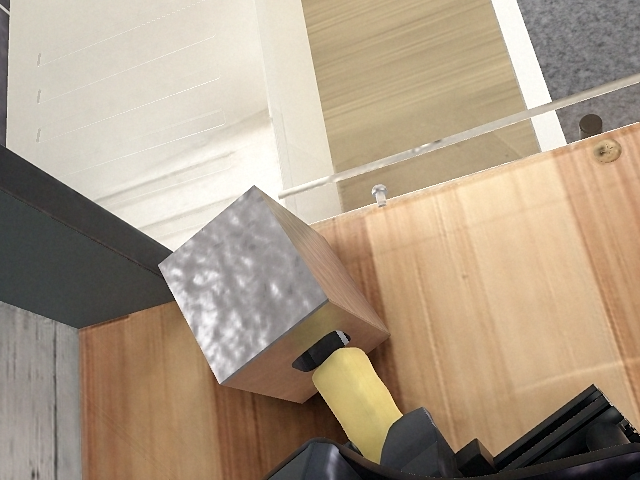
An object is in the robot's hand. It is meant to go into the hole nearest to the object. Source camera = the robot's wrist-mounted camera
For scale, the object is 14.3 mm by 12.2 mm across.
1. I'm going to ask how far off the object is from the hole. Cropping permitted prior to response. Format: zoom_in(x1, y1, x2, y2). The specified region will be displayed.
zoom_in(200, 280, 400, 480)
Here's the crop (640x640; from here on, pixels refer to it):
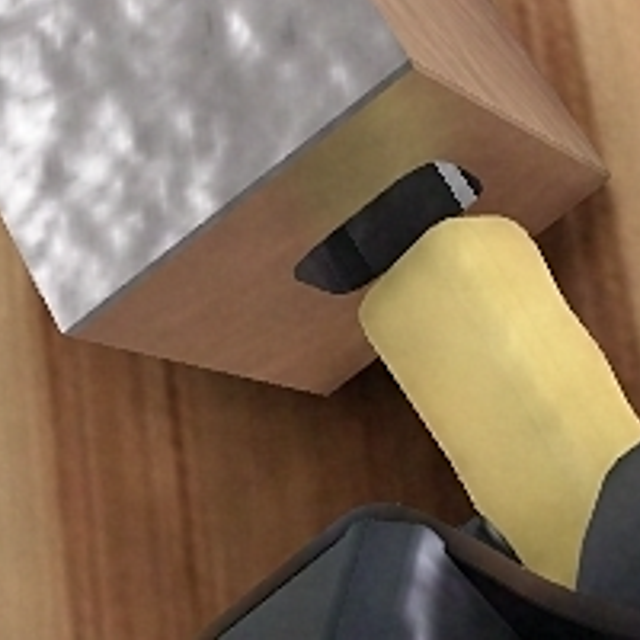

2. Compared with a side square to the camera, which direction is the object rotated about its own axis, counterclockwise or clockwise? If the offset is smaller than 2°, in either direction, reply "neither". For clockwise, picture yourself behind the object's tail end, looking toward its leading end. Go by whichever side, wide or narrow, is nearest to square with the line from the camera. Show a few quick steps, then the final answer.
Across its leading end, its midline runs from (379, 302) to (475, 204)
Square to the camera, that would run from (359, 298) to (494, 210)
So it's rolled about 34° counterclockwise
So: Counterclockwise

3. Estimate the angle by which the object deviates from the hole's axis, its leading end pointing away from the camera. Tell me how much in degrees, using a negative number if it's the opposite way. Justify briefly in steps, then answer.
Leading end at (427, 254)
20 mm back along its center line: (556, 454)
If it were straight, that would be at (552, 455)
The difference has a component of 1.3 px farther from the camera
At about 3.22 px/mm, that's 1.3 / 3.22 = 0.4 mm
Its tail end leans asin(0.4 / 20) = 1° that way, so its leading end points closer to the camera
So: -1

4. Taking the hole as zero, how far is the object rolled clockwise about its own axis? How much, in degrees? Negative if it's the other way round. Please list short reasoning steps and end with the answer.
Across its leading end, its midline runs from (379, 302) to (475, 204)
Matched to the hole, that would run from (365, 302) to (489, 205)
So it's rolled about 20° counterclockwise
So: -20

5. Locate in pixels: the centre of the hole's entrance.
(388, 229)

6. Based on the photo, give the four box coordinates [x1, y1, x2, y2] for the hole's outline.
[293, 161, 482, 294]

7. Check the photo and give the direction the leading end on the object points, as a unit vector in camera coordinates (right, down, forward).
[-0.51, -0.73, 0.46]

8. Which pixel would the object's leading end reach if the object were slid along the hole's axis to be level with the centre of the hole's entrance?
(404, 218)
